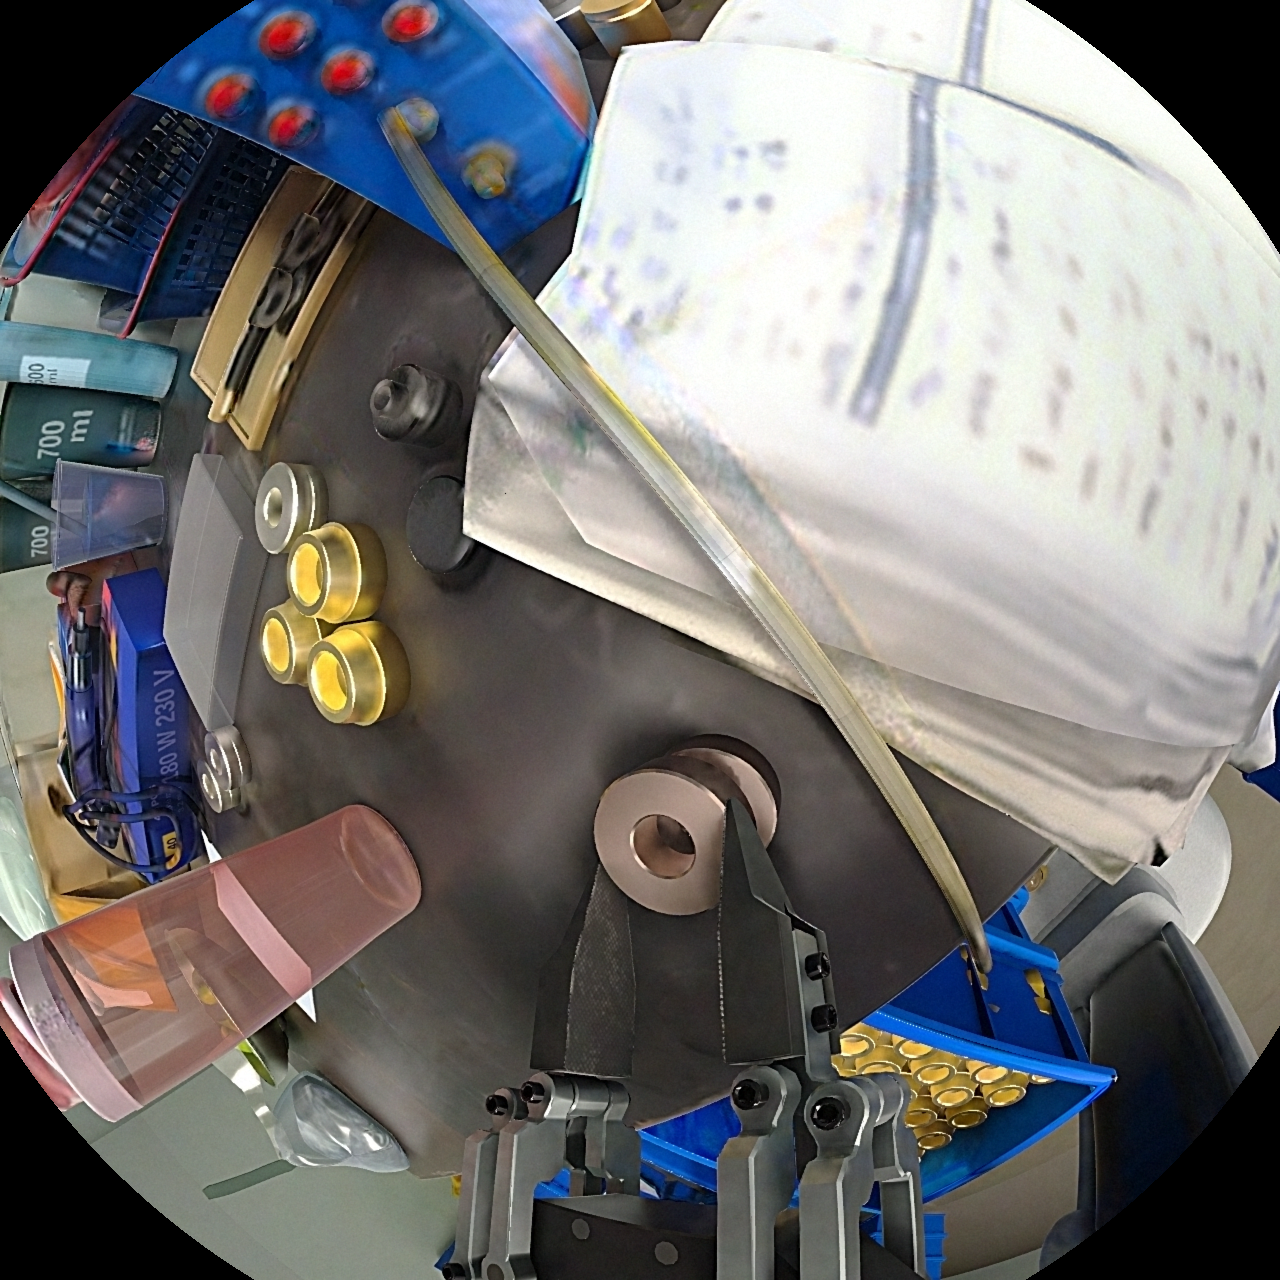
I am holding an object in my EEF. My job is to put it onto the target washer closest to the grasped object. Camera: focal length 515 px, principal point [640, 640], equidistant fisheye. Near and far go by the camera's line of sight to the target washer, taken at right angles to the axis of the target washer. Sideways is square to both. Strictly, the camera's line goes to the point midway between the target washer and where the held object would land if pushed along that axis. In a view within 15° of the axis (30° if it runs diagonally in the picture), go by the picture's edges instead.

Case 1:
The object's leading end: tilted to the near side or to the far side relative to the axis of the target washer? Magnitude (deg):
far side, 1°

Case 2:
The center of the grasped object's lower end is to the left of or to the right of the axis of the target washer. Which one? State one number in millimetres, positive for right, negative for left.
-3.2

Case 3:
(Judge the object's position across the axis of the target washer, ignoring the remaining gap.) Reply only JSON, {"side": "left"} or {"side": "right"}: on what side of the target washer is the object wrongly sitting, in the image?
{"side": "left"}

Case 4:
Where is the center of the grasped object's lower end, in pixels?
[684, 826]

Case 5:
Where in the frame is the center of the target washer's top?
[705, 814]

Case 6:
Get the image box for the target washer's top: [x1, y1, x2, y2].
[638, 748, 776, 873]

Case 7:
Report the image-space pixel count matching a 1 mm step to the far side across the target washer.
3.1

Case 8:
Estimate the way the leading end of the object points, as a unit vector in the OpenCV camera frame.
[0.47, -0.06, 0.88]

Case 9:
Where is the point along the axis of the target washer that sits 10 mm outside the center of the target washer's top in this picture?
[695, 832]

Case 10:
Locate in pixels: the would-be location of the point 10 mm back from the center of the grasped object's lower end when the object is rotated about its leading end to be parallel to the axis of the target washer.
[672, 845]

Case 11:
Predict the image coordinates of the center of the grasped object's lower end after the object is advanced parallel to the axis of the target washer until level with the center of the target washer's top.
[695, 809]
